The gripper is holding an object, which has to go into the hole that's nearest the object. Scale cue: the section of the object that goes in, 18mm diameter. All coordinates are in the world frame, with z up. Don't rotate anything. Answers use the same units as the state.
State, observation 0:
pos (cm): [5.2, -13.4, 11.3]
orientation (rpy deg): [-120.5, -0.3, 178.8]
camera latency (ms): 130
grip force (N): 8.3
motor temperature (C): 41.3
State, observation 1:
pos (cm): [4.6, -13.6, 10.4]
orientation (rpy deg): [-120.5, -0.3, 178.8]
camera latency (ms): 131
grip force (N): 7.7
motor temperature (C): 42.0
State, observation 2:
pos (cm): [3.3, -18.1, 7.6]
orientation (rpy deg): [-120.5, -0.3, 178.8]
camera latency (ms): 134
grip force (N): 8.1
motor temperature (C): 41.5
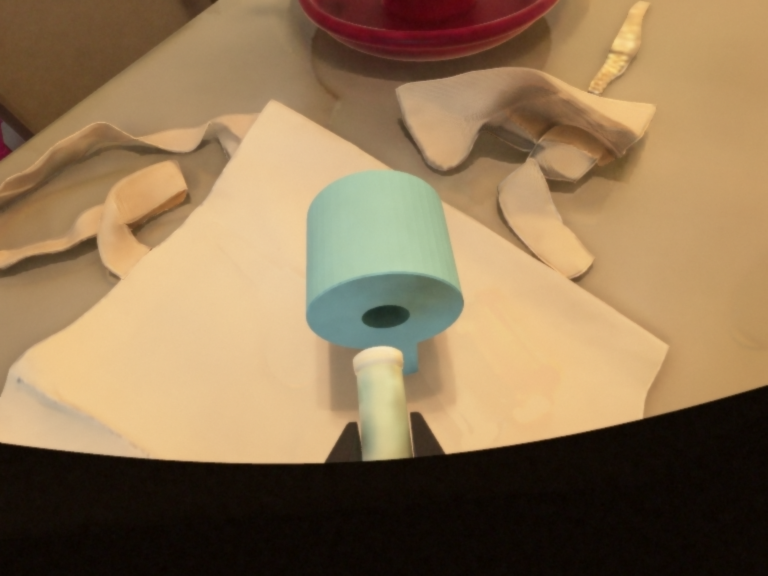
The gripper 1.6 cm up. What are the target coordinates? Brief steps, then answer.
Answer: Now at [3.3, -18.1, 7.6]
Move by [0.0, 0.0, 1.6]
x: 3.3 + 0.0 = 3.3
y: -18.1 + 0.0 = -18.1
z: 7.6 + 1.6 = 9.2
Answer: [3.3, -18.1, 9.2]
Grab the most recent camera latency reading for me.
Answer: 134 ms
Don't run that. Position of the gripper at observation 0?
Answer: [5.2, -13.4, 11.3]
